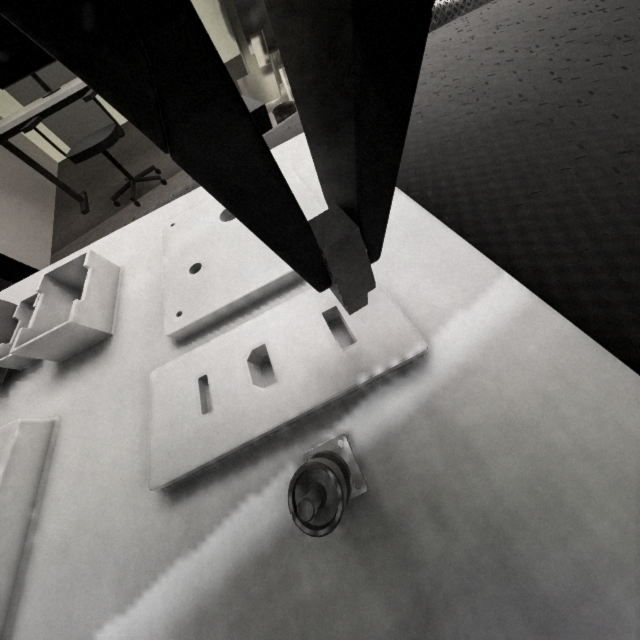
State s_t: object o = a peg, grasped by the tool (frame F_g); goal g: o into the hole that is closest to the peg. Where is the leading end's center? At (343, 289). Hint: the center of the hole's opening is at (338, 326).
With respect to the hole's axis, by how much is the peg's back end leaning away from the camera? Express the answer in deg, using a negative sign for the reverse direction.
-1.3
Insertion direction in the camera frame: [0.23, 0.43, 0.88]
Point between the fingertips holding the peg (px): (343, 268)
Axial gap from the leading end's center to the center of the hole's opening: 21.7 mm
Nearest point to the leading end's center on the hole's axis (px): (328, 300)
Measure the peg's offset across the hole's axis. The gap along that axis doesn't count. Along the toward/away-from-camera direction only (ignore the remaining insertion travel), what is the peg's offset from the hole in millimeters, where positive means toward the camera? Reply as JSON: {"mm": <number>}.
{"mm": -2.3}
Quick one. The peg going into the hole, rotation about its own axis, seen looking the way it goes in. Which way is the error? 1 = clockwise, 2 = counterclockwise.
2
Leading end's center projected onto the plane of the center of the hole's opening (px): (349, 318)
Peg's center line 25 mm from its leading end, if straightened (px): (328, 226)
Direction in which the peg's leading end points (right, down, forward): [0.22, 0.41, 0.89]
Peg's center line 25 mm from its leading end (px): (329, 228)
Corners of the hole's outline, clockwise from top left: (321, 313), (336, 305), (357, 341), (340, 350)
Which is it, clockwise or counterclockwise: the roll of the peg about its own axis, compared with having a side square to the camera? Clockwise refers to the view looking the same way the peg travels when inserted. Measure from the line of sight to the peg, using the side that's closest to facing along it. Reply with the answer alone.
Counterclockwise
